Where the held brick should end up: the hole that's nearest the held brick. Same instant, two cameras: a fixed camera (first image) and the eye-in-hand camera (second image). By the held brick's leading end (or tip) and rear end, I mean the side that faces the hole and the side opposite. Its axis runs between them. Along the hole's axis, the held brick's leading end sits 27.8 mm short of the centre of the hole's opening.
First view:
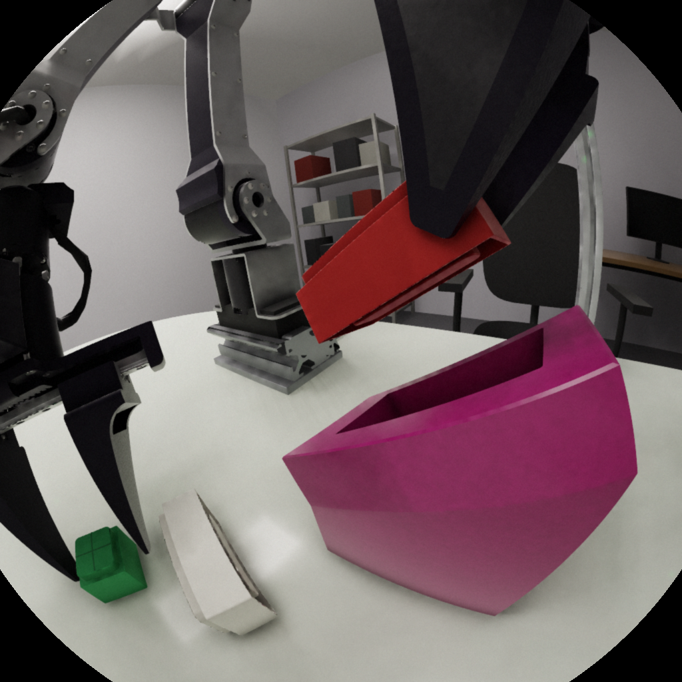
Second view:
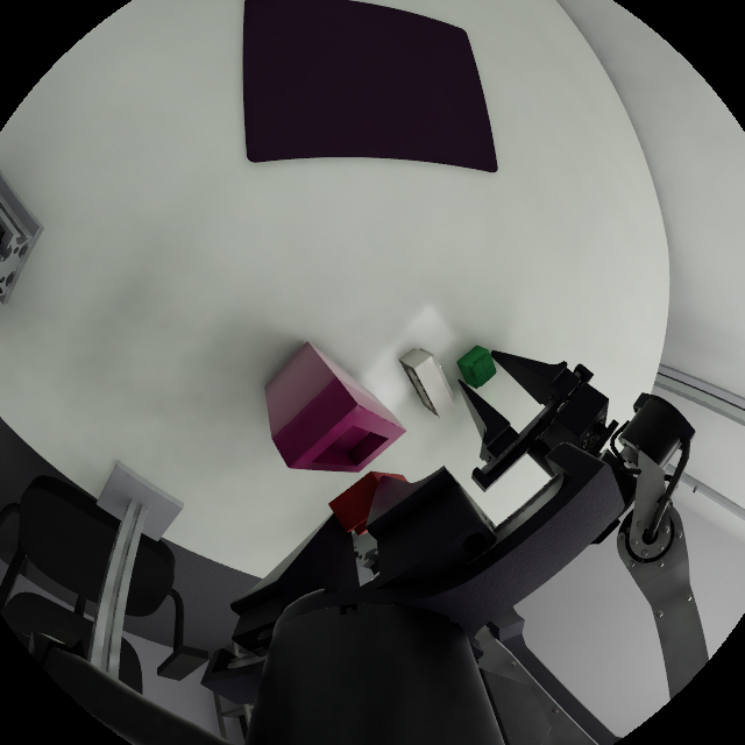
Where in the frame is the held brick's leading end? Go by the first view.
(414, 293)

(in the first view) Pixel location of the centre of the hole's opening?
(439, 386)

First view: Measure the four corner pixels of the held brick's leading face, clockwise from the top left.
(317, 344), (493, 234), (511, 243), (372, 324)

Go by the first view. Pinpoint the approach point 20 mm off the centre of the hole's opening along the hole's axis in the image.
(408, 326)

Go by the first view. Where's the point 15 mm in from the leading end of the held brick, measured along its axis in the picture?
(391, 251)

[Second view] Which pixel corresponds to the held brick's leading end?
(370, 488)

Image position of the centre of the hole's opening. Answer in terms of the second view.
(355, 449)

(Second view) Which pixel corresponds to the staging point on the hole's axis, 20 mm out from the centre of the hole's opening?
(372, 472)

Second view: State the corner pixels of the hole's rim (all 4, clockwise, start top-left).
(311, 462), (352, 425), (389, 438), (356, 466)

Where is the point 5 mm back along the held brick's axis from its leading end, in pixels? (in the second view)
(374, 494)

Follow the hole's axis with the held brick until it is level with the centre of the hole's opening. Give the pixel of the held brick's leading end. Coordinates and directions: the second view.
(345, 454)

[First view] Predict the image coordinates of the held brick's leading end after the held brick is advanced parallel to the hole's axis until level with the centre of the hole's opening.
(456, 374)

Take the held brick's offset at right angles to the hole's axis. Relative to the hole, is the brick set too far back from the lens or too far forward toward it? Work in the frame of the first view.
Too far back from the lens, 3.7 mm.

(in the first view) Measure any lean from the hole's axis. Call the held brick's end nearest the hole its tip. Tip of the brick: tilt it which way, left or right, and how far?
2° to the right

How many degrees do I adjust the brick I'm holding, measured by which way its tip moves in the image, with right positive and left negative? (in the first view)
2°

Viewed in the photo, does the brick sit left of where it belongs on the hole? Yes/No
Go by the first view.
No

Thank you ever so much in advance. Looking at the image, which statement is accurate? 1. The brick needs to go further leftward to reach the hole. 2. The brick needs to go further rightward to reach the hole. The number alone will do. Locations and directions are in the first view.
1
